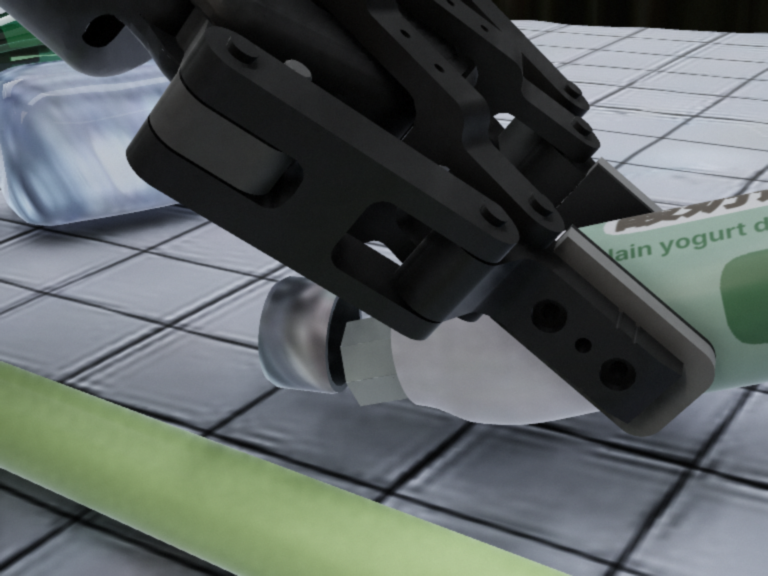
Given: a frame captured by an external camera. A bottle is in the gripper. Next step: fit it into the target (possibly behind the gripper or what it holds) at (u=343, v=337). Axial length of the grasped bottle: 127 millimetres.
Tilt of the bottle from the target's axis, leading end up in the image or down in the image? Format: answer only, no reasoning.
down
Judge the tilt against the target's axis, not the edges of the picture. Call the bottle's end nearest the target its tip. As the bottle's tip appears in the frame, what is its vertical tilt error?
Tip tilted down
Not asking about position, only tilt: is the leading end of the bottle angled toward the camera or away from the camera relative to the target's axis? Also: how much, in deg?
away, 7°
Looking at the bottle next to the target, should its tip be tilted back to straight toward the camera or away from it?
Its tip should be tilted back toward the camera.
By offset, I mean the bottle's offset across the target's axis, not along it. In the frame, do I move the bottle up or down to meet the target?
up
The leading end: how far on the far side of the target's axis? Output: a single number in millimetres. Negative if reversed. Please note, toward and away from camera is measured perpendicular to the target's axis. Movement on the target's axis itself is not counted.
2
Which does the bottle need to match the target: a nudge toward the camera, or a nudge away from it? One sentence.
It needs a nudge toward the camera.
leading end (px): (360,363)
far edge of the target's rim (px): (357,339)
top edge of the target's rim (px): (348,289)
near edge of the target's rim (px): (328,335)
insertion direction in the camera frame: [-0.96, -0.08, 0.27]
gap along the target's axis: 4 mm
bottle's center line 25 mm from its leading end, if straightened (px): (470,375)
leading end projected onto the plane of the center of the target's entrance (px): (344,361)
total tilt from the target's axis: 17°
